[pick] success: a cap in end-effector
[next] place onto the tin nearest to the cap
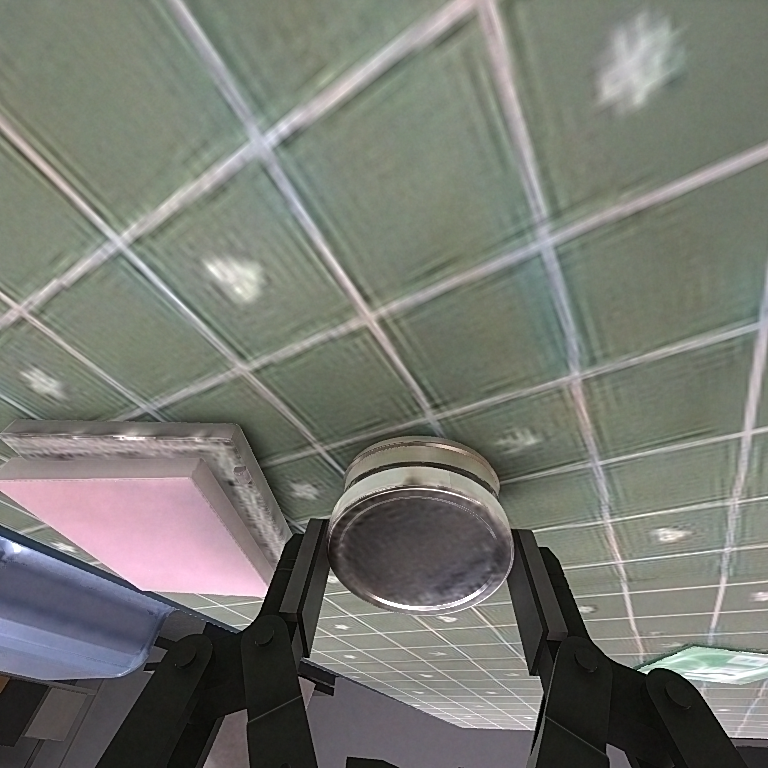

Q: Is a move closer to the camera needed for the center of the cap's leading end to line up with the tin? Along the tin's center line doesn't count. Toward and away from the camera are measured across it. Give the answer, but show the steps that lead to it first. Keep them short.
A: Leading end at (417, 537), tin at (419, 507)
Gap along the axis ≈ 15.3 mm
Pushed straight on, it lands at (418, 500)
Its miss has a component of 6.9 px closer to the camera
Scale that way ≈ 1.28 px/mm
Offset = 6.9 / 1.28 = 5.4 mm
Answer: no
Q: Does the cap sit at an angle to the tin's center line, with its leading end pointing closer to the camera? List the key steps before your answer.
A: If it were straight, the cap would be seen about 65° from end-on
It's seen about 48° from end-on
Its tail end leans 65 - 48 = 17° closer to the camera, so its leading end points farther from the camera
Answer: no
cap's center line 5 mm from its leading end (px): (417, 548)
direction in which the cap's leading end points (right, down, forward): [0.07, -0.44, 0.90]
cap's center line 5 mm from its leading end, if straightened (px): (417, 551)
